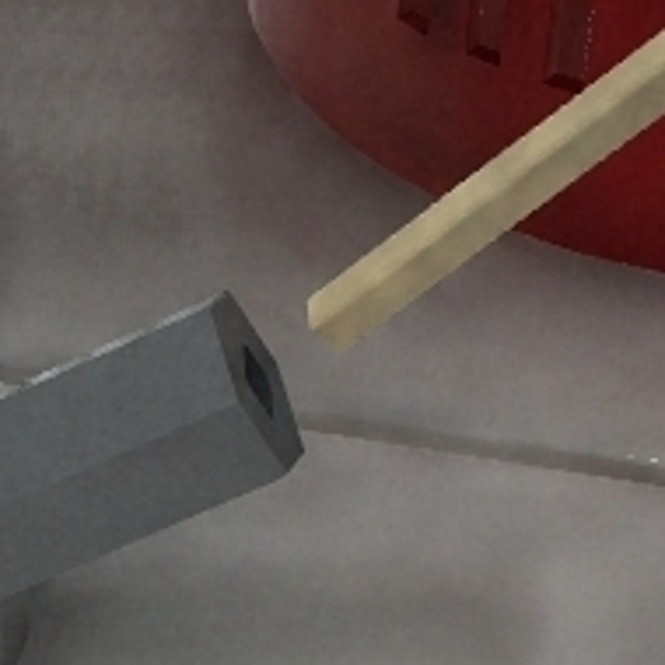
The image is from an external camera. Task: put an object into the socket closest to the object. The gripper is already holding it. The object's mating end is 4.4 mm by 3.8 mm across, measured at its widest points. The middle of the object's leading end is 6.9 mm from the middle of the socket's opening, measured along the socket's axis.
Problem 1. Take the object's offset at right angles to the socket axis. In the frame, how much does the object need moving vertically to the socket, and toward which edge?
1.9 mm, toward the bottom edge
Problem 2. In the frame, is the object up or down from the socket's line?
It's up from the line in the frame.
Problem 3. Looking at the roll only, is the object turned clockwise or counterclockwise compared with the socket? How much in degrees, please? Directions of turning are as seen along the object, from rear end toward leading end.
Unclear from this view: probably between 19° clockwise and 11° counterclockwise. A closer look or another angle would help.
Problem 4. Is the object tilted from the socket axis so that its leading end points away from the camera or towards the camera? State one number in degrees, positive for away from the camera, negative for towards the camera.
9
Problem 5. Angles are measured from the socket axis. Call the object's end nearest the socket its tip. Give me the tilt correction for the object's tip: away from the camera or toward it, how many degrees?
Toward the camera, 9°
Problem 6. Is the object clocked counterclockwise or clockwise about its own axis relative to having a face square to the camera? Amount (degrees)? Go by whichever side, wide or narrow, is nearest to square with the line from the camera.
Hard to tell from this view: probably between 24° counterclockwise and 53° counterclockwise. A closer look or another angle would help.
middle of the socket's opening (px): (258, 381)
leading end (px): (324, 326)
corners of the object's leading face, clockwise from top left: (306, 296), (337, 323), (341, 356), (309, 329)
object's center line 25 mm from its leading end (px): (566, 144)
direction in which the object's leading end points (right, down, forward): [-0.76, 0.56, 0.32]
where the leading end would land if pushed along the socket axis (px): (247, 360)
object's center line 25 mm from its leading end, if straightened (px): (609, 200)
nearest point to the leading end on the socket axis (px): (334, 347)
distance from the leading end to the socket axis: 2.0 mm
